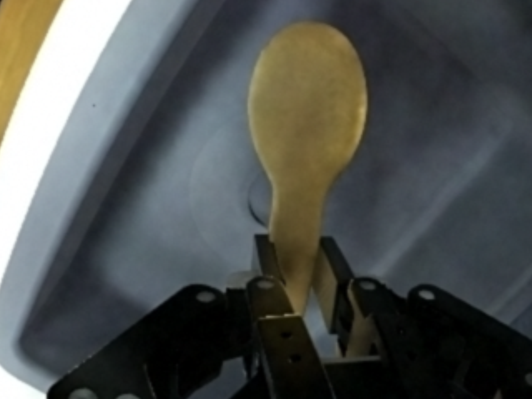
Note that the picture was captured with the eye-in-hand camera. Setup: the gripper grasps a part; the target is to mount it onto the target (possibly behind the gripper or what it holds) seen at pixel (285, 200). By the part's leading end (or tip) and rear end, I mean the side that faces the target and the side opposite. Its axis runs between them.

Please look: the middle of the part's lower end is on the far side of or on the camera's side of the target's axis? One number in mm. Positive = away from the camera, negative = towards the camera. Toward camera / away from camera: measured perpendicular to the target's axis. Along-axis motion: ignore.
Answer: -7.0
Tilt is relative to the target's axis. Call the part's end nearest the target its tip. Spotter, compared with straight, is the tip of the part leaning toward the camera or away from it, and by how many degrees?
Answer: Away from the camera, 2°
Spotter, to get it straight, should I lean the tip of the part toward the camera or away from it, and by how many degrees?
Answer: Toward the camera, 2°
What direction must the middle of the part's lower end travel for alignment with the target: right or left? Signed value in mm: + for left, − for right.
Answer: -0.3
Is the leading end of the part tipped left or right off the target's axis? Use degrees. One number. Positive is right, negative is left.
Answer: -1
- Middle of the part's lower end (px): [290, 235]
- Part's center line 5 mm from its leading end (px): [291, 241]
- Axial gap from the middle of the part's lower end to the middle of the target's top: 46.5 mm
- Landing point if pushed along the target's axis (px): [282, 187]
